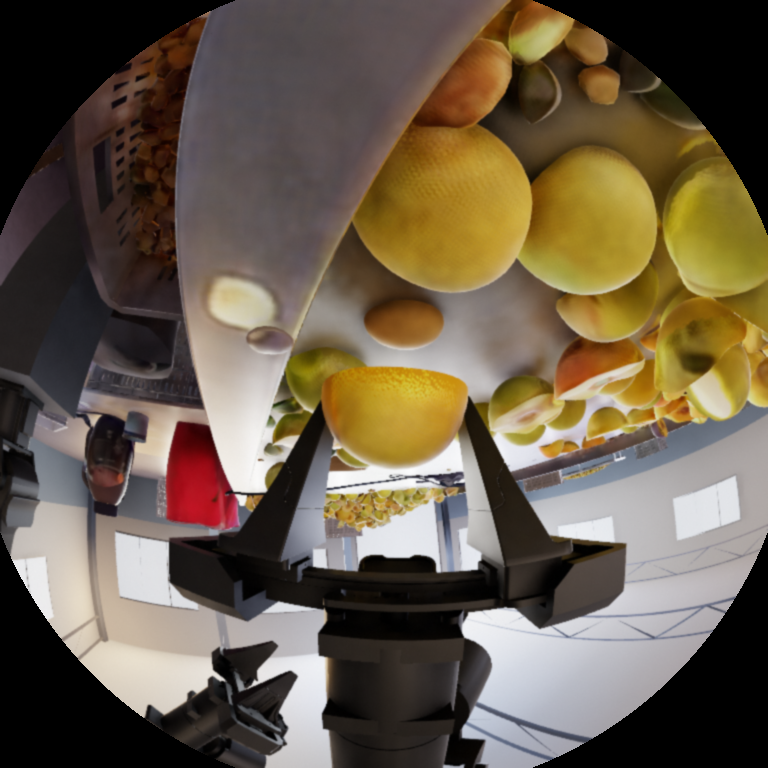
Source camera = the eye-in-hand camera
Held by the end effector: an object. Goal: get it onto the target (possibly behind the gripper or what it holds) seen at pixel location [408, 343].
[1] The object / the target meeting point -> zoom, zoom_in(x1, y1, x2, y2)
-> zoom_in(260, 280, 480, 500)
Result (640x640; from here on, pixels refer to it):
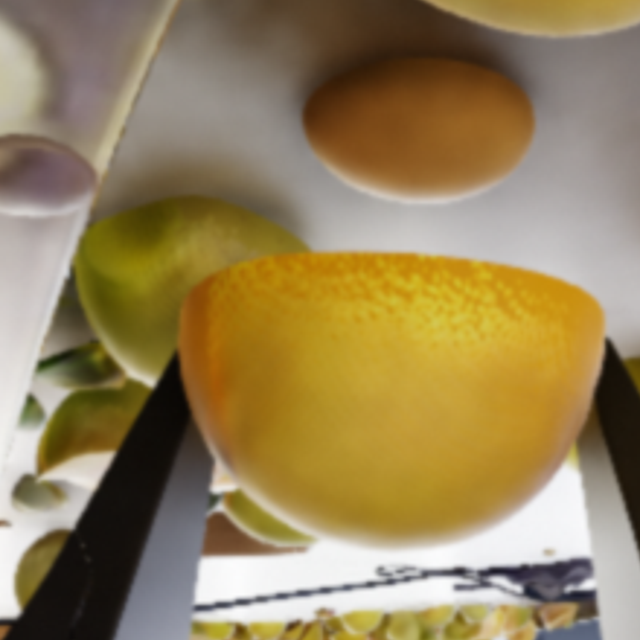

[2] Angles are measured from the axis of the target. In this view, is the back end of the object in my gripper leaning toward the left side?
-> Yes

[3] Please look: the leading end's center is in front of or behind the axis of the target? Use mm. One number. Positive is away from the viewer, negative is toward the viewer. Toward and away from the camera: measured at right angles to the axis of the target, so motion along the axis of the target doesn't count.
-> 9.0
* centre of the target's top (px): [430, 184]
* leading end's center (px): [395, 334]
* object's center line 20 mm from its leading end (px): [391, 461]
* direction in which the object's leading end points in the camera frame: [0.04, -0.91, 0.41]
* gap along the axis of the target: 20.5 mm
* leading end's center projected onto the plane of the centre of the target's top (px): [382, 220]
